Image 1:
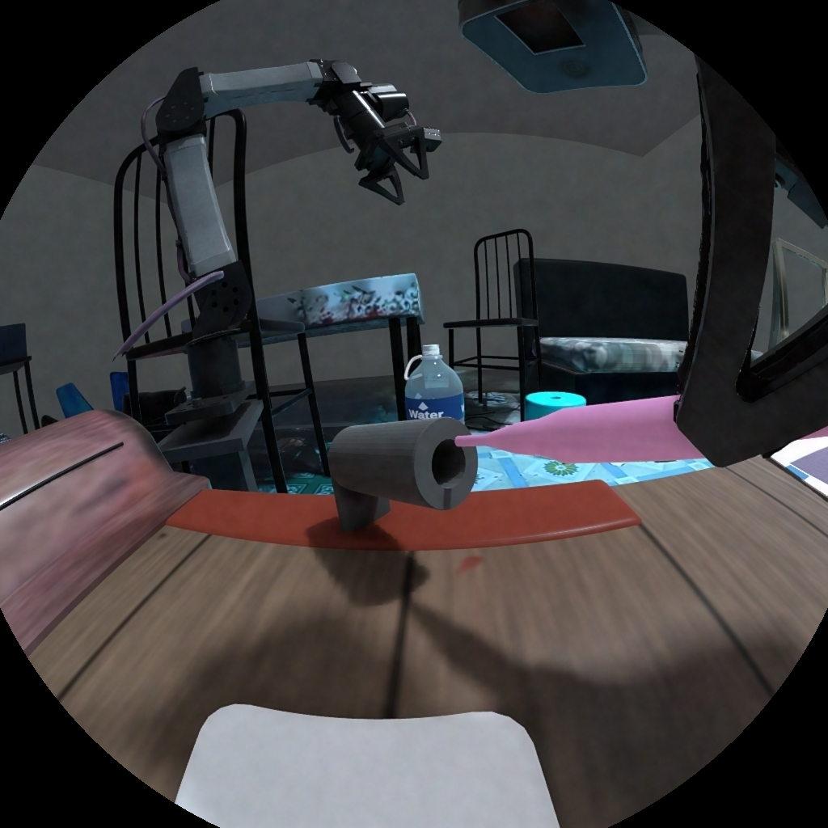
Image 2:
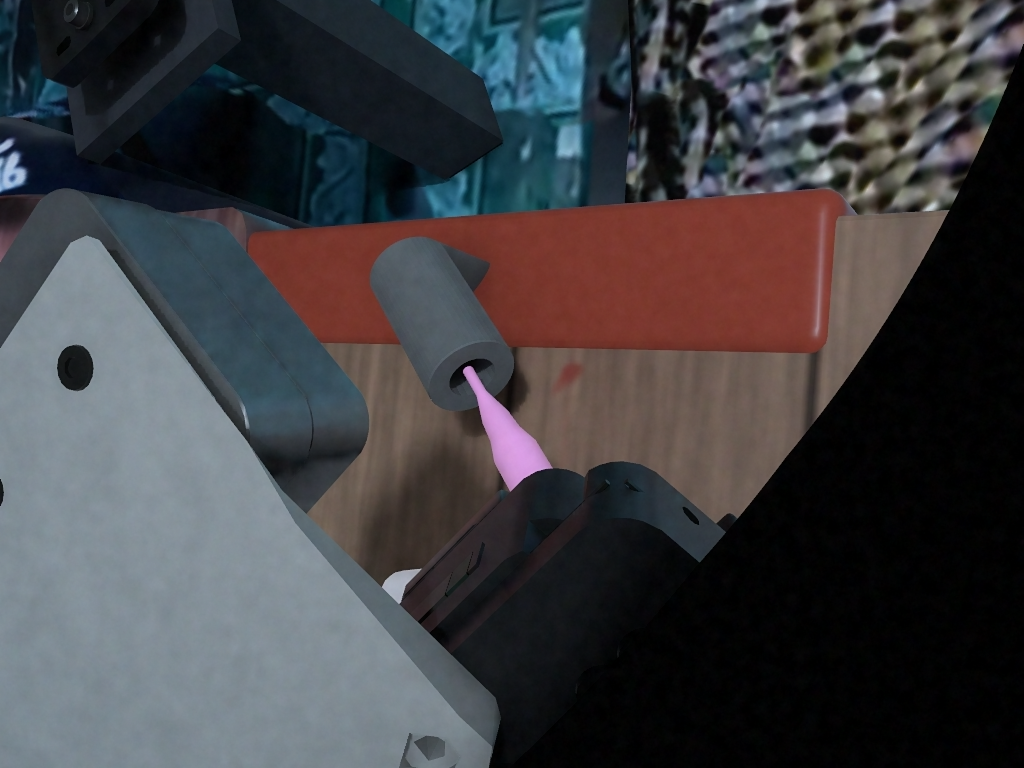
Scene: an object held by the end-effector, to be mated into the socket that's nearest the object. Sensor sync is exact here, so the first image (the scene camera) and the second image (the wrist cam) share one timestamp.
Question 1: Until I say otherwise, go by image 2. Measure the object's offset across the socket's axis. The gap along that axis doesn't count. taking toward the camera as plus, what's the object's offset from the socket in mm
+6 mm
